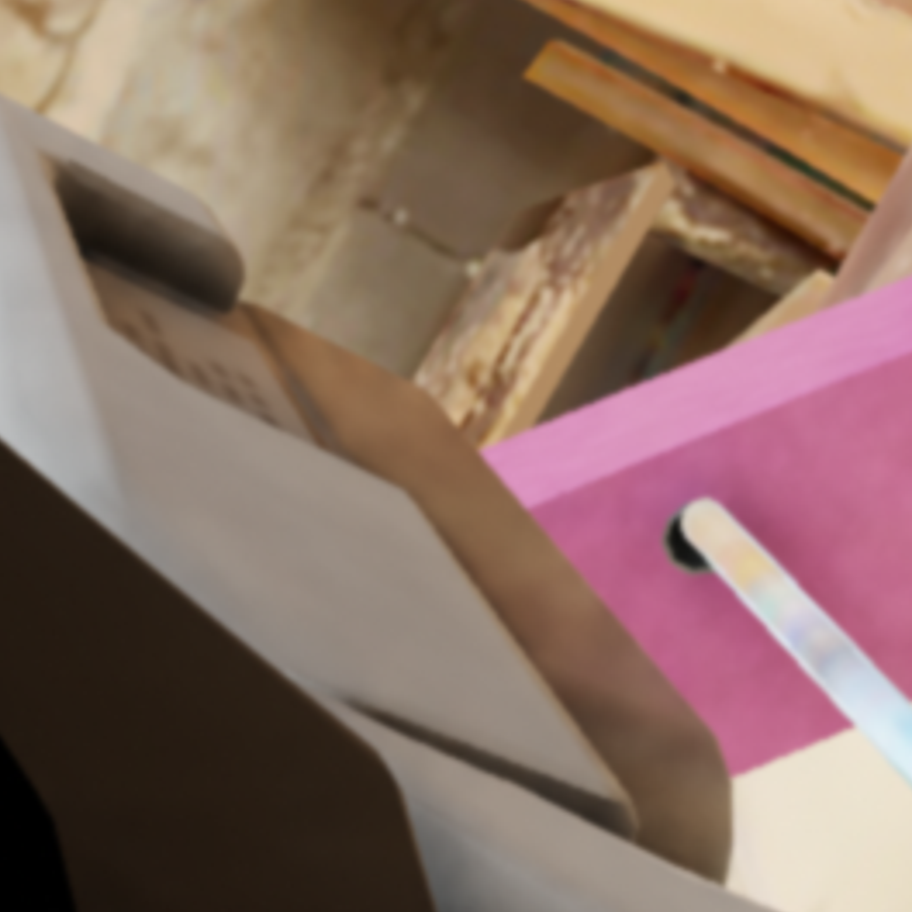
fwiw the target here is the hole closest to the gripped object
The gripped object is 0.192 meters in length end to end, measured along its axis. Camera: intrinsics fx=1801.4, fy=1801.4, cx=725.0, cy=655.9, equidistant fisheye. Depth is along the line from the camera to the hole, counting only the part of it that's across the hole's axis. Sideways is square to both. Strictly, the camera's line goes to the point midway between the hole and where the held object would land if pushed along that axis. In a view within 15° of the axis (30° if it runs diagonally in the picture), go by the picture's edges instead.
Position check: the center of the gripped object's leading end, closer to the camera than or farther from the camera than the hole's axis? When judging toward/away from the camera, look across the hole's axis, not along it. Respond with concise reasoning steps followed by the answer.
Leading end at [698, 516], hole at [700, 538]
Gap along the axis ≈ 1.5 mm
Pushed straight in, it lands at [697, 513]
Its miss has a component of 22.7 px closer to the camera
Scale that way ≈ 6.76 px/mm
Offset = 22.7 / 6.76 = 3.4 mm
Answer: closer
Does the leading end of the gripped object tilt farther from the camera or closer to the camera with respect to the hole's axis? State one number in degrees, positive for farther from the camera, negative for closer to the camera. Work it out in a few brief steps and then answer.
If it were straight, the gripped object would be seen about 17° from end-on
It's seen about 29° from end-on
Its back end leans 29 - 17 = 12° farther from the camera, so its leading end points closer to the camera
Answer: -12
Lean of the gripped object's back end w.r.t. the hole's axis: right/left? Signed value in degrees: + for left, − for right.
-6
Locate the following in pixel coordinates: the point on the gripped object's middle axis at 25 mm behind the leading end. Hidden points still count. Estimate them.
[763, 585]
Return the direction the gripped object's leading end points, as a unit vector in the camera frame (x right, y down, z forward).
[-0.34, -0.42, 0.84]
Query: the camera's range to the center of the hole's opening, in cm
25.5 cm
